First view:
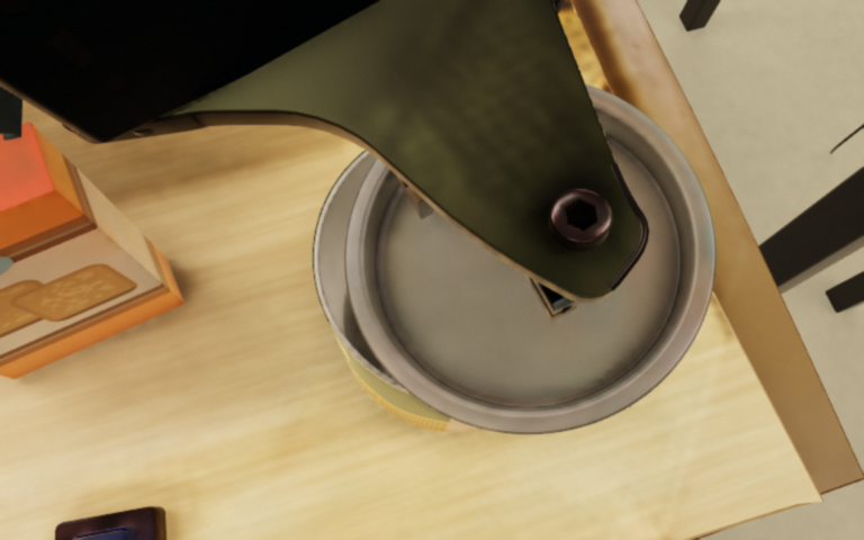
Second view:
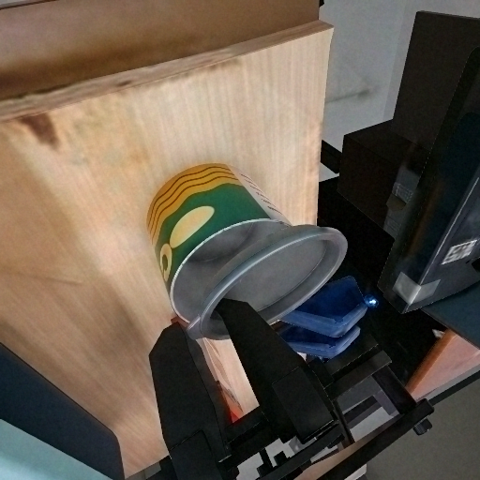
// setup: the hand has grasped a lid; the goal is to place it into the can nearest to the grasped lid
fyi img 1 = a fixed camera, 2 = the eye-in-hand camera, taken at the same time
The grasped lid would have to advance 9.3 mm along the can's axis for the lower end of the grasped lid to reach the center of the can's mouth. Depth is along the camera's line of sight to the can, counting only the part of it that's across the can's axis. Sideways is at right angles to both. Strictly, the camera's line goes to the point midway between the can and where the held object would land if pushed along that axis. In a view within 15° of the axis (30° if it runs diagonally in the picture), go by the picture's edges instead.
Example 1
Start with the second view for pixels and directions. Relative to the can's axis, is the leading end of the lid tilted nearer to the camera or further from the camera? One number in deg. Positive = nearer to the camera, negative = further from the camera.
13
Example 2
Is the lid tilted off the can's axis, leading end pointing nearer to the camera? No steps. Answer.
yes
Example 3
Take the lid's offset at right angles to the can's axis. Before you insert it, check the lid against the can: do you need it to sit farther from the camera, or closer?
Farther
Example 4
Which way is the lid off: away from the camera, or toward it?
toward
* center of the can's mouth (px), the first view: [467, 250]
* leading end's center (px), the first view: [523, 256]
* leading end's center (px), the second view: [266, 275]
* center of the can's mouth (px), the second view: [242, 279]
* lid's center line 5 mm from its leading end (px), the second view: [272, 284]
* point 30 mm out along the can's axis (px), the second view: [274, 334]
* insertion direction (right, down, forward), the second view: [-0.40, -0.60, 0.69]
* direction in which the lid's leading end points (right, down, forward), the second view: [-0.47, -0.72, 0.51]
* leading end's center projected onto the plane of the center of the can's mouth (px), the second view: [256, 260]
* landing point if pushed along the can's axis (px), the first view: [516, 272]
